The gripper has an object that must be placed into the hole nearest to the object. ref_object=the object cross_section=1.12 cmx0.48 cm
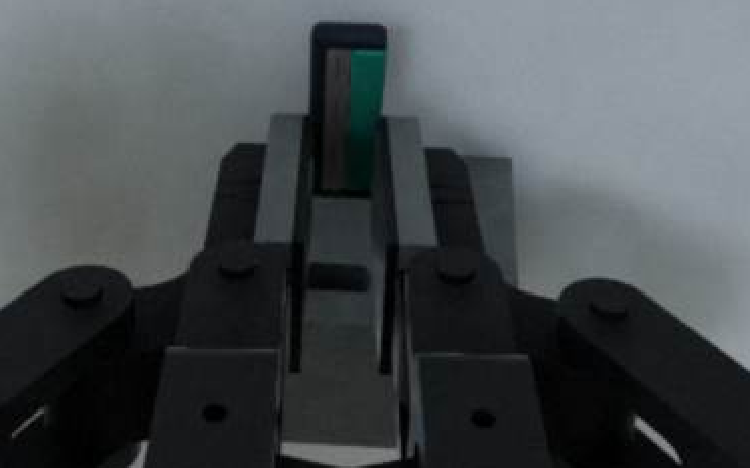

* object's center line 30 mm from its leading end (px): (347,69)
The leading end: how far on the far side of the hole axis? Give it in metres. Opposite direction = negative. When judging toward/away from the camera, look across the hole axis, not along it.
+0.0041
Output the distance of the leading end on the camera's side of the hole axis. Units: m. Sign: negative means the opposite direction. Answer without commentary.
-0.0041
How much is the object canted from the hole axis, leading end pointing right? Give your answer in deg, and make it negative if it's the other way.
-1.0
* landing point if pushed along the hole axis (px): (339,258)
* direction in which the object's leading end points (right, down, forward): [-0.04, 0.67, 0.74]
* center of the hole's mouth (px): (336,277)
